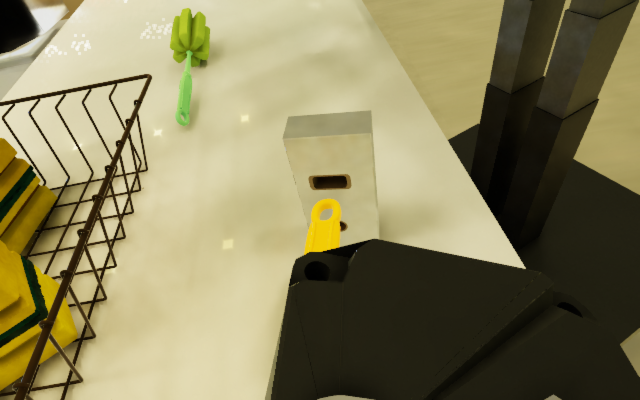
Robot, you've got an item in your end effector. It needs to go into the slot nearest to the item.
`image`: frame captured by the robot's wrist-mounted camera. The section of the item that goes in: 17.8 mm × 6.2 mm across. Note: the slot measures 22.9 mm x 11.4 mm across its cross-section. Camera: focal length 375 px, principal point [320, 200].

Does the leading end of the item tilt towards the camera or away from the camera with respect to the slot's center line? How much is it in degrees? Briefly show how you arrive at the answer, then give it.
Leading end at [327, 201]
30 mm back along its center line: [323, 236]
If it were straight, that would be at [323, 240]
The difference has a component of 3.6 px towards the camera
At about 1.04 px/mm, that's 3.6 / 1.04 = 3.5 mm
Its tail end leans asin(3.5 / 30) = 7° that way, so its leading end points away from the camera
Final answer: Away, 7°
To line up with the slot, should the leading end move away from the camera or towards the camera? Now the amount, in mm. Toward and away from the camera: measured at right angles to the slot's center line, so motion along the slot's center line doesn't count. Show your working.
Leading end at [327, 201], slot at [329, 182]
Gap along the axis ≈ 21.1 mm
Pushed straight in, it lands at [330, 177]
Its miss has a component of 4.8 px towards the camera
Scale that way ≈ 1.07 px/mm
Offset = 4.8 / 1.07 = 4.5 mm
Final answer: Away, 4.5 mm
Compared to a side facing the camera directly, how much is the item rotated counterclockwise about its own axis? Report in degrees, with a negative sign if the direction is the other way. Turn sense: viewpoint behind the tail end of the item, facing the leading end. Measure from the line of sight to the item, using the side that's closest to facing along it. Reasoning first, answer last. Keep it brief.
Across its leading end, its midline runs from [320, 202] to [335, 200]
Square to the camera, that would run from [320, 200] to [335, 202]
So it's rolled about 17° counterclockwise
Final answer: +17
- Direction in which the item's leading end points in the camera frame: [0.10, -0.66, 0.75]
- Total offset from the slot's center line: 4.5 mm
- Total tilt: 7°
